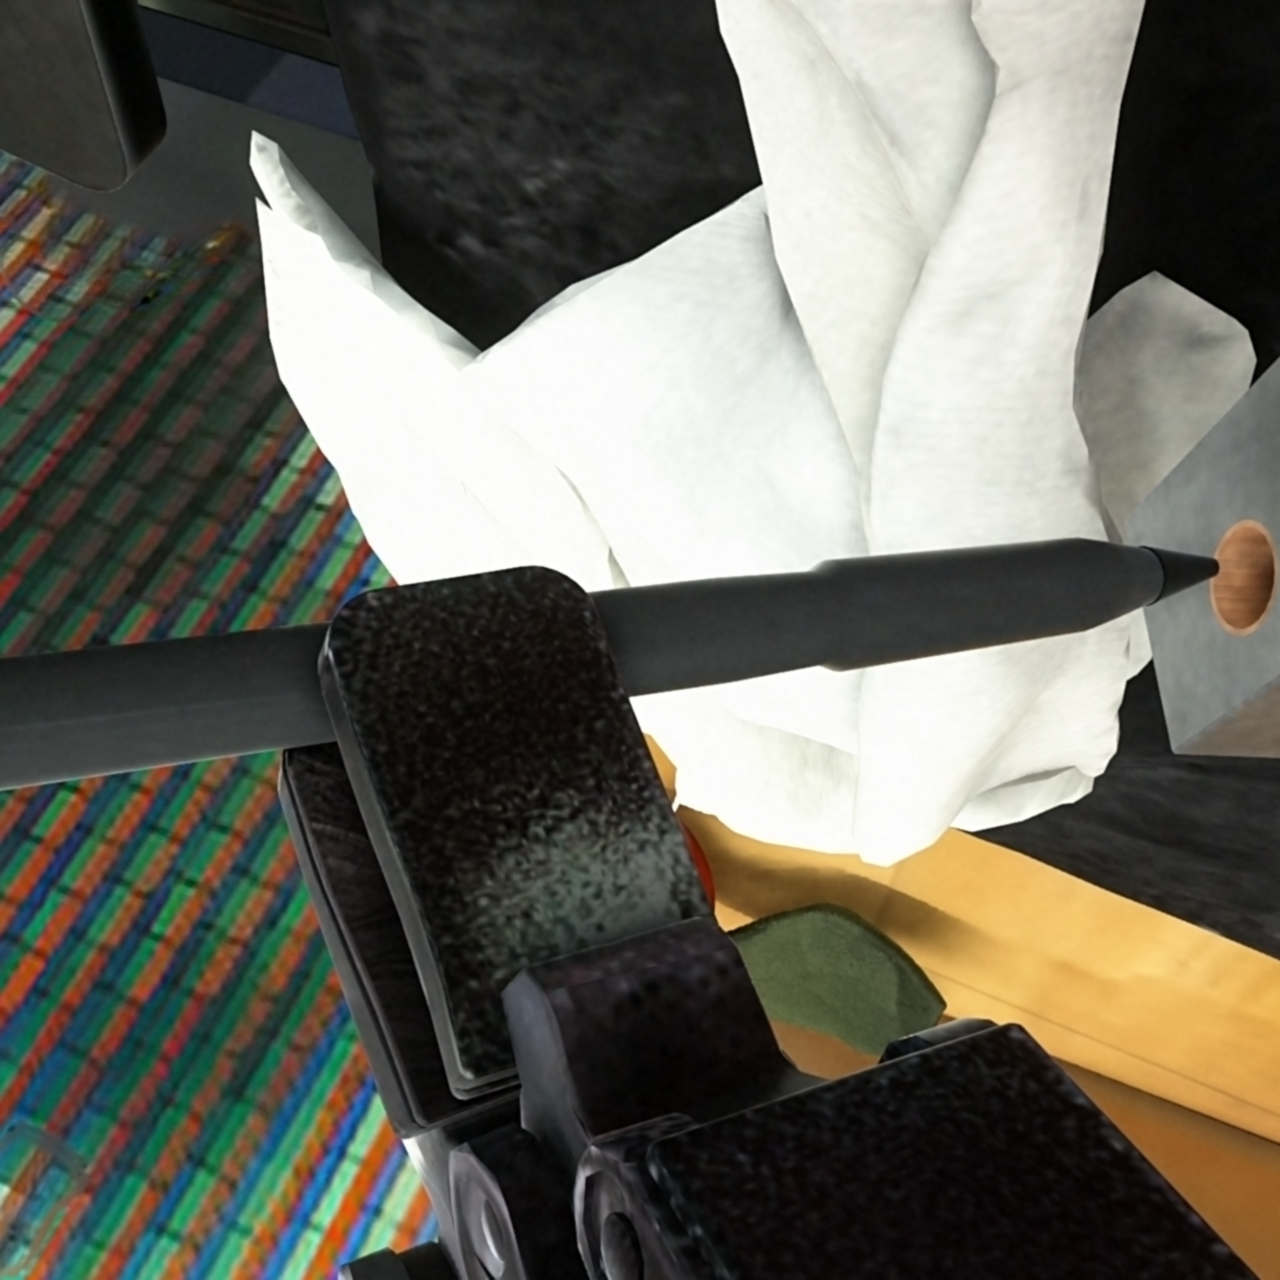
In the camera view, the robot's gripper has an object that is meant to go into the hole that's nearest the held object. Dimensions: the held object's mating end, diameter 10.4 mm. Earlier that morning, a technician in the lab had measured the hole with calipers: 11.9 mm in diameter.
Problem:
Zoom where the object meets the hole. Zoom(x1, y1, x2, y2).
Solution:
zoom(770, 290, 1280, 800)
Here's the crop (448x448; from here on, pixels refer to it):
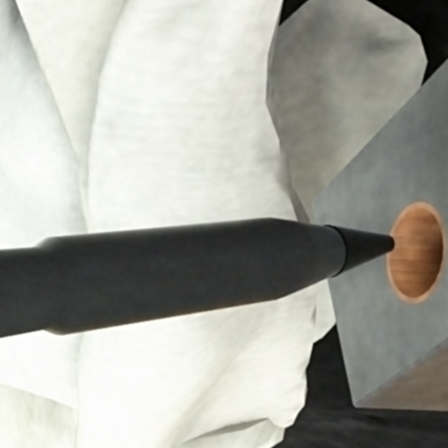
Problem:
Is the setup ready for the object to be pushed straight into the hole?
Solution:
No. Swing the object's tail end 8° up in the image and 14° away from the camera, pivoting on its leading end. Shift the object 1.0 mm down in the image and 6.8 mm away from the camera. Then push it straight in.
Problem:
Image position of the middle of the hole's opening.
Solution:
(415, 252)
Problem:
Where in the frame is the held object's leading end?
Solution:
(388, 243)
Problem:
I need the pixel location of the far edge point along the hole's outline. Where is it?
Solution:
(389, 251)
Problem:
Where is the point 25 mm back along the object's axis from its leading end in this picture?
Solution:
(229, 264)
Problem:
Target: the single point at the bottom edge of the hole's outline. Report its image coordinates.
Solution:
(411, 298)
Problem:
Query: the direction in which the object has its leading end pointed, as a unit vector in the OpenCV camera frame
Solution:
[0.91, -0.12, 0.40]
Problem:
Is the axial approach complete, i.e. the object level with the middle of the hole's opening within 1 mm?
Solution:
no
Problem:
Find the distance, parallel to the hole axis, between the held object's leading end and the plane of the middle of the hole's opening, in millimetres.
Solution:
8.2 mm
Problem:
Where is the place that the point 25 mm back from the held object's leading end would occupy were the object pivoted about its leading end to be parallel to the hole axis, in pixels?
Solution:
(201, 231)
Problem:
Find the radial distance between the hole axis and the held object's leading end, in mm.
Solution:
6.9
